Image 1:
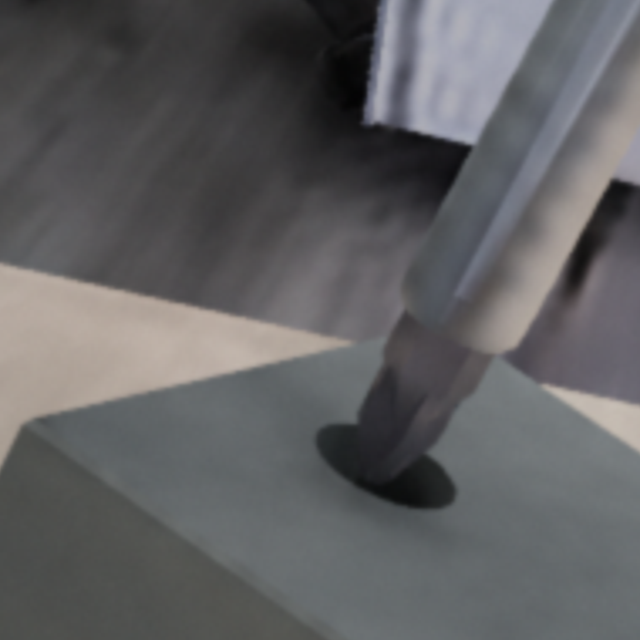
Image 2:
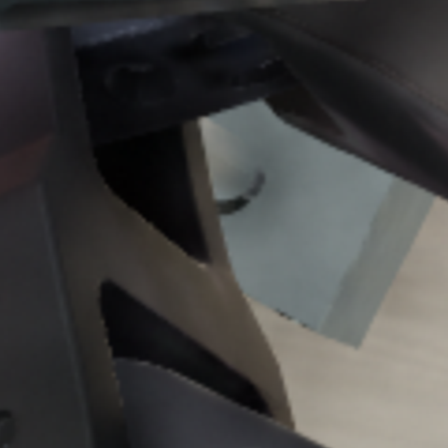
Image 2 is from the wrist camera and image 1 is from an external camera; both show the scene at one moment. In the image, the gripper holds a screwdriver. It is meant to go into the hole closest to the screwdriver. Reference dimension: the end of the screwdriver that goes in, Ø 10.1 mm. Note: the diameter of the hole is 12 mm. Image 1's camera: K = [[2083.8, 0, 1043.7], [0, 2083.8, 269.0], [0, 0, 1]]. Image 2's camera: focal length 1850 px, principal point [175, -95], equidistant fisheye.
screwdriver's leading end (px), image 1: [370, 476]
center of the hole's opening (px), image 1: [386, 465]
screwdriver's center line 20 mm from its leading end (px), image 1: [492, 253]
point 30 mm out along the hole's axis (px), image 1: [559, 147]
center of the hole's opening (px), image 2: [221, 178]
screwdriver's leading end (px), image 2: [255, 184]
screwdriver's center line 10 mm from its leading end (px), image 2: [235, 173]
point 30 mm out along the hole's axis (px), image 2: [170, 144]
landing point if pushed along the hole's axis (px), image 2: [257, 185]
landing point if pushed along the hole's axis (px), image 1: [363, 490]
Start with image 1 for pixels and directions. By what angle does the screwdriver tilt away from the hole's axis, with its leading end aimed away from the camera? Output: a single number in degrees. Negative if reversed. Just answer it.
-5
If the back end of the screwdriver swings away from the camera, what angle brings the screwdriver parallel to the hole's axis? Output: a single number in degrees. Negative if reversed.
-5
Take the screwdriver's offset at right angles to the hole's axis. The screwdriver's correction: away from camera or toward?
Away from the camera.
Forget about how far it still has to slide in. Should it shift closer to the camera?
No
